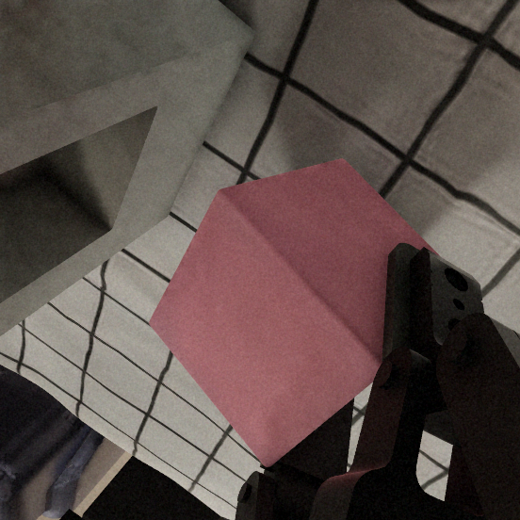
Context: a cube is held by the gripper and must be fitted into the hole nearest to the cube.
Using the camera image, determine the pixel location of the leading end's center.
(246, 237)
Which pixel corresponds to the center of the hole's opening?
(69, 210)
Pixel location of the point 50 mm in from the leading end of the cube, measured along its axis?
(369, 378)
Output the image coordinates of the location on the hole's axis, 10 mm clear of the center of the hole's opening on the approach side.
(98, 234)
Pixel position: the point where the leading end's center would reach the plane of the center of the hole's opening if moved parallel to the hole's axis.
(128, 140)
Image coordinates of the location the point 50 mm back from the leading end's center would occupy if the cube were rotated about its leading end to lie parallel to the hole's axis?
(386, 353)
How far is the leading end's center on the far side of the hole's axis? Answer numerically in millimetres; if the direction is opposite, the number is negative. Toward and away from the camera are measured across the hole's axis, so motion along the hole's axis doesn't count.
-1
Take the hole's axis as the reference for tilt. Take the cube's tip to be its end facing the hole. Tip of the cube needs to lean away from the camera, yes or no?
No
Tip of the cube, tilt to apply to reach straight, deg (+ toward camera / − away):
12°
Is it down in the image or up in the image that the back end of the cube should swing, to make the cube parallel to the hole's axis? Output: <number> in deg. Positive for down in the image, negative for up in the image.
-10
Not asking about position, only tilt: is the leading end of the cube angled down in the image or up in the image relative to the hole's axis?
up
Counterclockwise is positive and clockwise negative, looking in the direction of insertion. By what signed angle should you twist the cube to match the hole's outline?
+2°
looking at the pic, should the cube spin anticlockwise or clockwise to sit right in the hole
anticlockwise
